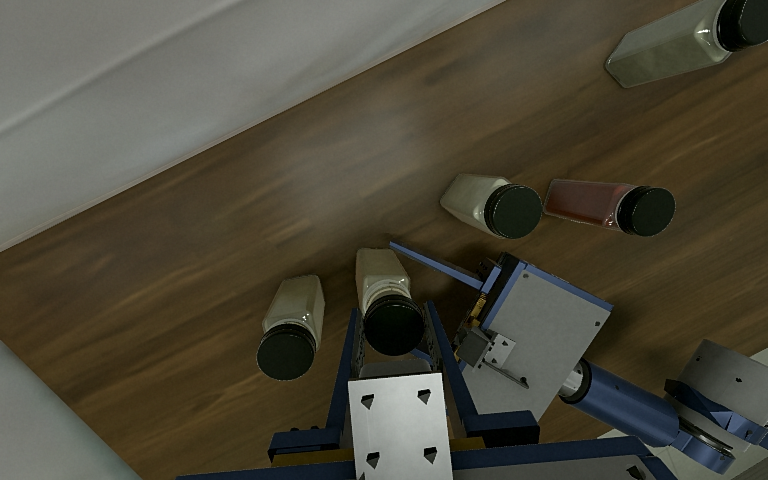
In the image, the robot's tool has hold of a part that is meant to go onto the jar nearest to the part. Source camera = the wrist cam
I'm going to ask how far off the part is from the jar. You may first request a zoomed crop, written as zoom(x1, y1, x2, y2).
zoom(330, 270, 430, 370)
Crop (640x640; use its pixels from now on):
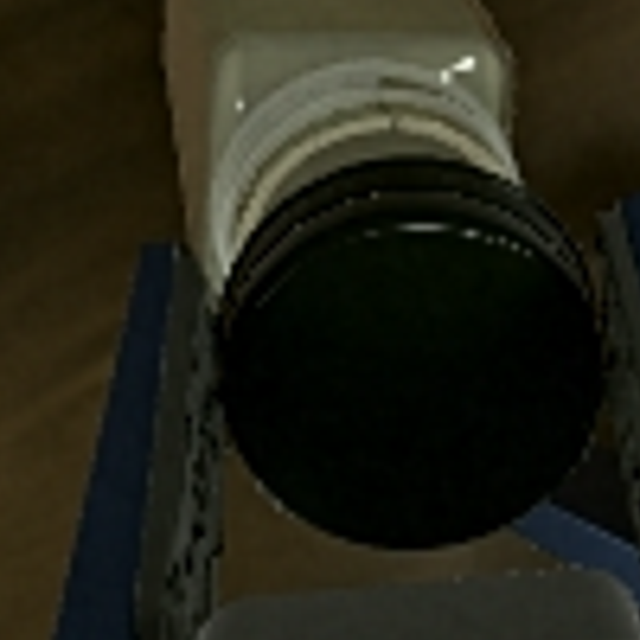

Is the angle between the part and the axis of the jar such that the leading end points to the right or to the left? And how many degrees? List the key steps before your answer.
Leading end at [407, 325]
10 mm back along its center line: [412, 376]
If it were straight, that would be at [424, 375]
The difference has a component of 11.5 px to the left
At about 9.62 px/mm, that's 11.5 / 9.62 = 1.2 mm
Its tail end leans asin(1.2 / 10) = 7° that way, so its leading end points to the right
=> 7° right

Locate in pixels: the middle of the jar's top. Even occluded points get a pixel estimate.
[381, 254]

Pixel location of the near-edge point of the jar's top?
[336, 122]

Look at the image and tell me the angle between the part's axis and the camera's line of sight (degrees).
31

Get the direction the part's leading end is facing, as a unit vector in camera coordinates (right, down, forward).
[-0.02, -0.27, 0.96]

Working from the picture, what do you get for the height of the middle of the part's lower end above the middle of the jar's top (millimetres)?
17.5

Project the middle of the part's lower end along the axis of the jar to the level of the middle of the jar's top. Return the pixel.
[380, 248]
